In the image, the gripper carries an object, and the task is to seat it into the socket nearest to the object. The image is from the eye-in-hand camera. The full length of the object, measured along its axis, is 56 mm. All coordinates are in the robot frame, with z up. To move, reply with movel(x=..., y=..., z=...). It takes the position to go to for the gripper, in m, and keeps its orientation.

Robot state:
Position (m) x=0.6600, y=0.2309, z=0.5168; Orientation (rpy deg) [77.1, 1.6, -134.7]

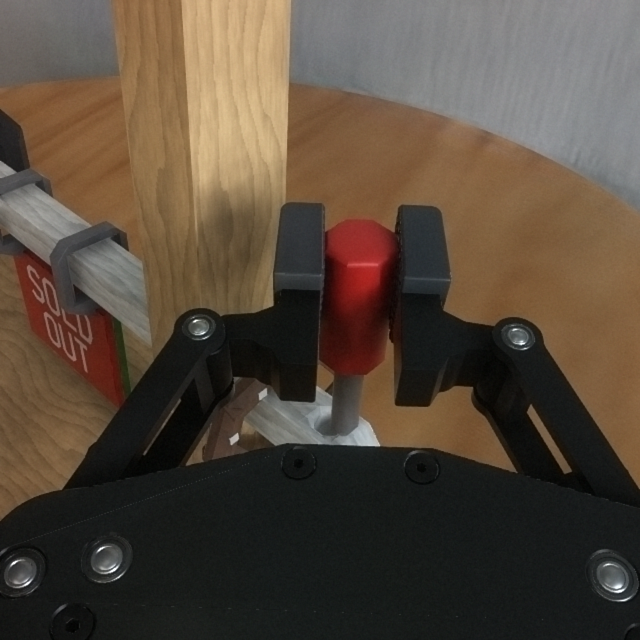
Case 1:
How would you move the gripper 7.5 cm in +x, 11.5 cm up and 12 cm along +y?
movel(x=0.7350, y=0.3509, z=0.6318)
